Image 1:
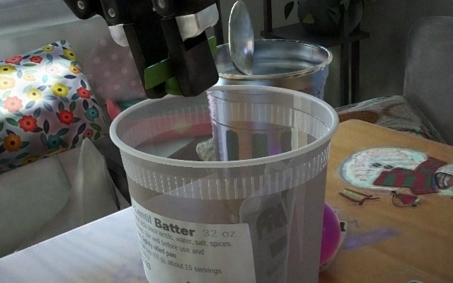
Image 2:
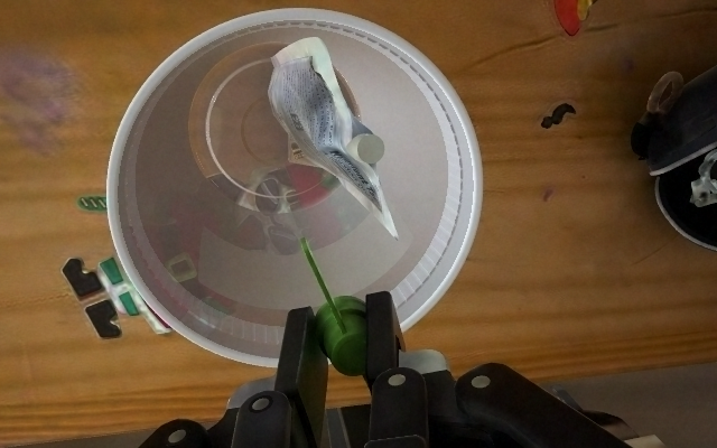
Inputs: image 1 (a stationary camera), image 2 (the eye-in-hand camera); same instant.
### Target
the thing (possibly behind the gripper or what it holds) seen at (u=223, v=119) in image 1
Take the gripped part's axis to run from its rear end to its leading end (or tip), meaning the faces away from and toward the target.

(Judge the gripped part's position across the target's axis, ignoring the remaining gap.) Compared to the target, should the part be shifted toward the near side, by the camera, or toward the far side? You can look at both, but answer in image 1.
Toward the far side, 25 mm.

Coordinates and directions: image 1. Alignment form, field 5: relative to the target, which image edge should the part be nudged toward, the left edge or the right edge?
Right edge

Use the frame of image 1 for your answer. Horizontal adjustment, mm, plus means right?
18 mm
